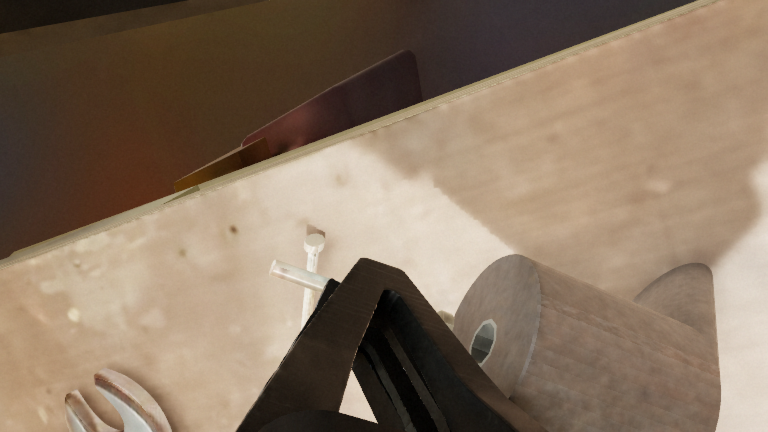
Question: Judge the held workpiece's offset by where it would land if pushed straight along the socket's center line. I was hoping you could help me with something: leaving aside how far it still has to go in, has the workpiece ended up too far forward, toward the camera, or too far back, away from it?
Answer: forward

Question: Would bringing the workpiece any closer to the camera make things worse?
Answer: Yes

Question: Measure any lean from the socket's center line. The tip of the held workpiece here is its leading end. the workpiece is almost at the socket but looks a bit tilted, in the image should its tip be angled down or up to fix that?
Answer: its tip should be angled down.

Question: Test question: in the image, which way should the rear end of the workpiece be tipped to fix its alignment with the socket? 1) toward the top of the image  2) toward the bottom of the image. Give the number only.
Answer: 1
